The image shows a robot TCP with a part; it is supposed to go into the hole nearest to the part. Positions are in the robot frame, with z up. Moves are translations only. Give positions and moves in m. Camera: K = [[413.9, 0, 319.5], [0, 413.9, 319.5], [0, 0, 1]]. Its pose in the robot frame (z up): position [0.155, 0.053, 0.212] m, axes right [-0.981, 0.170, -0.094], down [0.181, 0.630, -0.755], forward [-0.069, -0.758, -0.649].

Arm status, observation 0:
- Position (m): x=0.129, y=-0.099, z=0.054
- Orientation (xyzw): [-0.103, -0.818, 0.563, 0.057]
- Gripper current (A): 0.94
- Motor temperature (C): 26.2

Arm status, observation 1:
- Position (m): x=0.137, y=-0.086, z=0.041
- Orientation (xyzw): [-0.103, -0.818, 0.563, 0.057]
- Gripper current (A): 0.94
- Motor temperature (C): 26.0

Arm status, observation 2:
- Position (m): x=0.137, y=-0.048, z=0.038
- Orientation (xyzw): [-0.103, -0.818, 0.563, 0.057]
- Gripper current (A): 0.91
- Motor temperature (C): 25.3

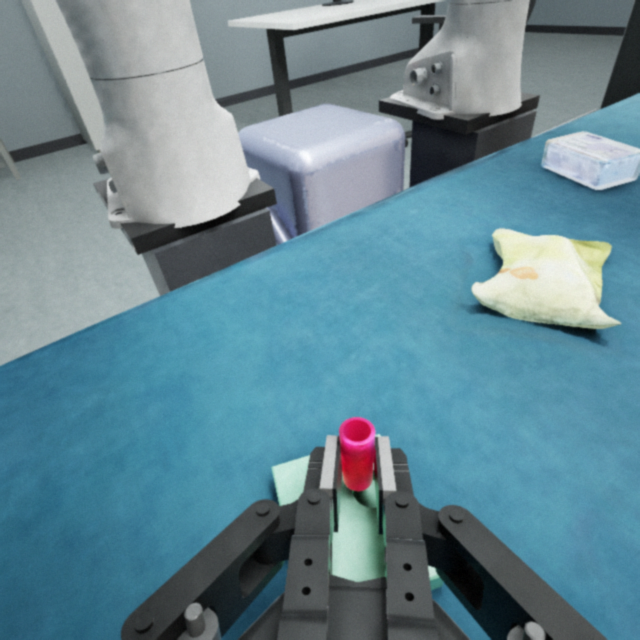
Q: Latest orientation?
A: [-0.103, -0.818, 0.563, 0.057]
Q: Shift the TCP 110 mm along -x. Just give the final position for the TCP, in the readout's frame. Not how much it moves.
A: x=0.027, y=-0.048, z=0.038
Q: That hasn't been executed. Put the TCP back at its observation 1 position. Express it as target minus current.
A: x=0.000, y=-0.038, z=0.003
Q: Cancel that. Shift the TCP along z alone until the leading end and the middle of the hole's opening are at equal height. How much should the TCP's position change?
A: x=0.000, y=0.000, z=-0.004
